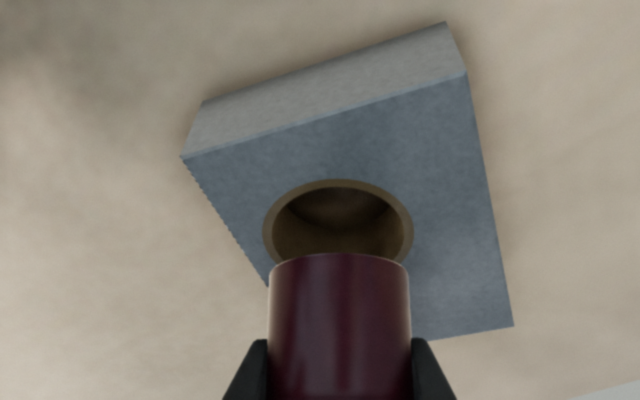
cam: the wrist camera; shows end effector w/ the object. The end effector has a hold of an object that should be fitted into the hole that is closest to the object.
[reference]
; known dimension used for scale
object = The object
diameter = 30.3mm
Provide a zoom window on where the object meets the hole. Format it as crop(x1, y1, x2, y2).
crop(160, 40, 520, 400)
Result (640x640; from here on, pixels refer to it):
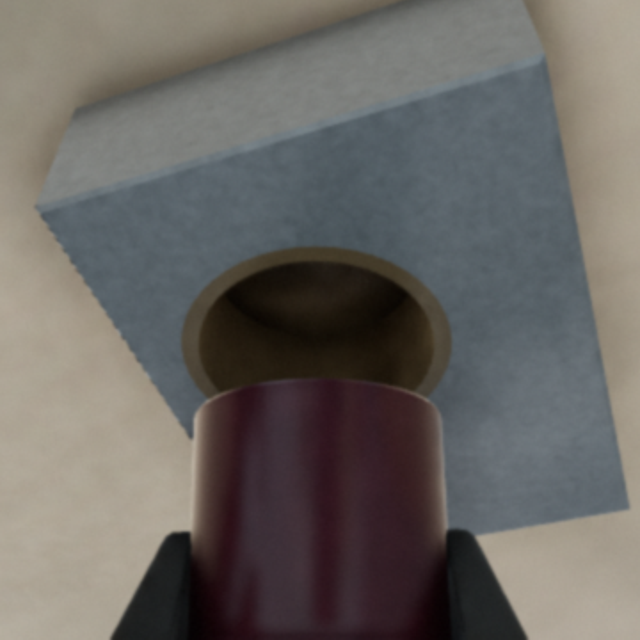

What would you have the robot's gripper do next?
Swing the object's rear end 22° to the near side, pivoting on its leading end. Shift the object 1 mm to the far side. Then guide it straight in.

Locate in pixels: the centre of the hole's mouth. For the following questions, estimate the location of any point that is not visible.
[315, 351]

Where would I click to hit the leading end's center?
[317, 420]

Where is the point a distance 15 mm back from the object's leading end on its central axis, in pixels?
[318, 544]

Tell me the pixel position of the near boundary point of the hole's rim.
[315, 260]

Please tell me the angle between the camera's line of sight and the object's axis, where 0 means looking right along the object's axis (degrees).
72

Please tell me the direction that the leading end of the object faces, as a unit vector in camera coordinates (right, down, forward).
[0.01, -0.89, 0.45]

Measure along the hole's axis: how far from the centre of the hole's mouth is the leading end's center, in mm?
13 mm

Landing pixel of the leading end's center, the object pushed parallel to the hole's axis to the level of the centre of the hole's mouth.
[317, 348]

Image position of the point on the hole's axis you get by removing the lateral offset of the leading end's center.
[315, 423]
